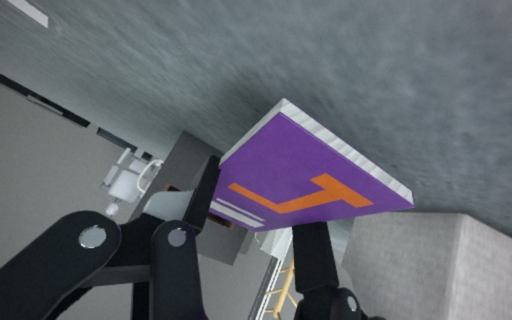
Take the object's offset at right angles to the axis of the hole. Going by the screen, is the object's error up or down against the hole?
The error is up on the screen.
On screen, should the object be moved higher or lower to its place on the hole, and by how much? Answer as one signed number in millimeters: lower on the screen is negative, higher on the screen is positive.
-1.7 mm
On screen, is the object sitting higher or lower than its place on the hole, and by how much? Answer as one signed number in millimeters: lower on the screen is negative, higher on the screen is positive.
+1.7 mm
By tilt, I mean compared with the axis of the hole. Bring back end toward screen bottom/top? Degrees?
Toward screen bottom, 17°
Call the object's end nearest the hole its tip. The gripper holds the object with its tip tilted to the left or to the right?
The tip is tilted to the left.
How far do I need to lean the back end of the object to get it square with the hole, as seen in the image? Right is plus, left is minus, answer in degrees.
-6°
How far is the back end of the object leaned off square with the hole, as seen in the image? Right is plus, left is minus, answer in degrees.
6°
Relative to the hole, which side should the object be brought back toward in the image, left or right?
Left
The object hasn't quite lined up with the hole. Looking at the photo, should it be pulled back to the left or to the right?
It should be pulled back to the left.
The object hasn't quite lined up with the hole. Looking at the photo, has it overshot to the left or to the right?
It has overshot to the right.
